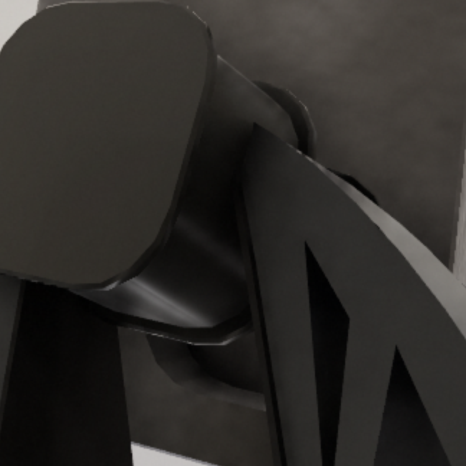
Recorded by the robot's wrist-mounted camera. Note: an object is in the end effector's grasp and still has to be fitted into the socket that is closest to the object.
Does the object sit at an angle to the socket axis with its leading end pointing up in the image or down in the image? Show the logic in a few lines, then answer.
Leading end at (193, 207)
20 mm back along its center line: (77, 136)
If it were straight, that would be at (111, 193)
The difference has a component of 56.3 px up in the image
At about 11.28 px/mm, that's 56.3 / 11.28 = 5.0 mm
Its rear end leans asin(5.0 / 20) = 14° that way, so its leading end points down in the image
Final answer: Down
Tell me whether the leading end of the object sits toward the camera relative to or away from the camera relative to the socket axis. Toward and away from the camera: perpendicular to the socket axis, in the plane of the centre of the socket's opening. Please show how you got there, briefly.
Leading end at (193, 207), socket at (262, 281)
Gap along the axis ≈ 28.4 mm
Pushed straight in, it lands at (275, 220)
Its miss has a component of 10.7 px toward the camera
Scale that way ≈ 7.75 px/mm
Offset = 10.7 / 7.75 = 1.4 mm
Final answer: Toward
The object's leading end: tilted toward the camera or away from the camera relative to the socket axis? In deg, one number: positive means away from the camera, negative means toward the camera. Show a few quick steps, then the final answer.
Leading end at (193, 207)
20 mm back along its center line: (77, 136)
If it were straight, that would be at (111, 193)
The difference has a component of 44.3 px away from the camera
At about 10.02 px/mm, that's 44.3 / 10.02 = 4.4 mm
Its rear end leans asin(4.4 / 20) = 13° that way, so its leading end points toward the camera
Final answer: -13
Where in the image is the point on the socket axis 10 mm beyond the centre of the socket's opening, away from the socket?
(235, 281)
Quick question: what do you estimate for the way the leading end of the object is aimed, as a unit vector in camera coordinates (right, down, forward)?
[0.60, 0.44, 0.67]
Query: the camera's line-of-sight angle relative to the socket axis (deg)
18°
